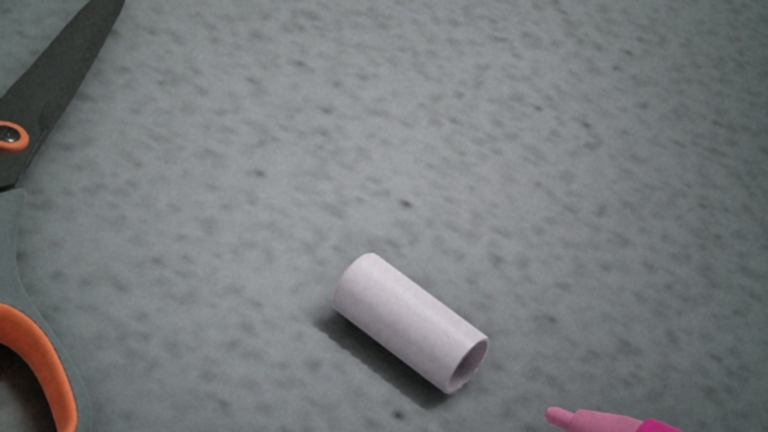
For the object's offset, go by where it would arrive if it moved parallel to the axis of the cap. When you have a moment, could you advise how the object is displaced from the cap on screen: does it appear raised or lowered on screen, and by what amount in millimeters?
Raised, 2.4 mm

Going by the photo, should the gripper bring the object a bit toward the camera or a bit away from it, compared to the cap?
A bit away from the camera, 6.2 mm.

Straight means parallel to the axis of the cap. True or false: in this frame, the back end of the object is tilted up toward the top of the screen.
True

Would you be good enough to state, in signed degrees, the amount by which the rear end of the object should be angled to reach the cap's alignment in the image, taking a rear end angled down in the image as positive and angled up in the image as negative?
+13°

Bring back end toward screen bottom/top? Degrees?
Toward screen bottom, 13°

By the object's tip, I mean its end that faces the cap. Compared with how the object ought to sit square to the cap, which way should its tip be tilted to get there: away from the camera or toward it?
Toward it

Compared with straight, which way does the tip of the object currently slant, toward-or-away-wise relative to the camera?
Away from the camera

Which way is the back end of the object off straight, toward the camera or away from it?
Toward the camera, by 7°.
